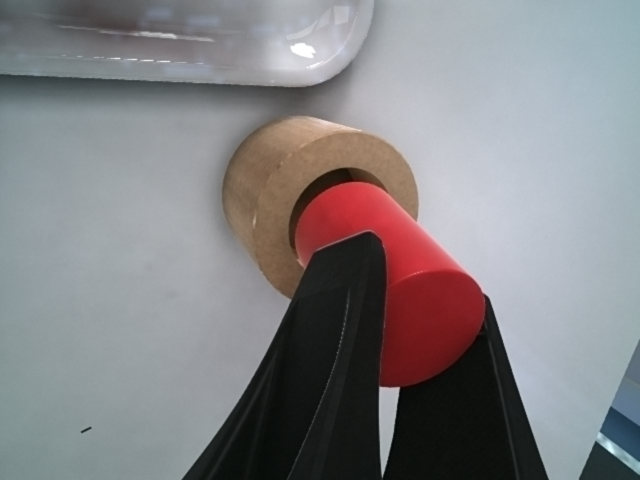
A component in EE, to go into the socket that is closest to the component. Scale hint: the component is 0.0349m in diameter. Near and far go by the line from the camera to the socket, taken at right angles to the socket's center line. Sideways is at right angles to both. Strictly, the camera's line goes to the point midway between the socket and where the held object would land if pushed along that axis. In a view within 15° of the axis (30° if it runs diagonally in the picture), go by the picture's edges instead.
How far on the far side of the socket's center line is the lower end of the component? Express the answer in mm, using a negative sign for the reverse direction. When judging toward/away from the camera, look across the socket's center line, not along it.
-5
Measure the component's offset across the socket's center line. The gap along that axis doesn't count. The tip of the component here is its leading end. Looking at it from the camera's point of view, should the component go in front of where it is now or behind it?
behind
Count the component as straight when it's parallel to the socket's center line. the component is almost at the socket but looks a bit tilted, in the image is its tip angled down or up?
its tip is angled up.
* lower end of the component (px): (347, 232)
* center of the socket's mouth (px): (342, 224)
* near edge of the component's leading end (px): (307, 204)
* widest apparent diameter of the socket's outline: 116 px
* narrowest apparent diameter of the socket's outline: 97 px
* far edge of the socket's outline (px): (379, 250)
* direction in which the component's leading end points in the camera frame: [-0.28, -0.49, 0.83]
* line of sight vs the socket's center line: 33.4 degrees
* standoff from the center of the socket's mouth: 13 mm
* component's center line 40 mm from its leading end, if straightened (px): (423, 285)
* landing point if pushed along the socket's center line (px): (330, 220)
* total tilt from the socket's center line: 11.3 degrees
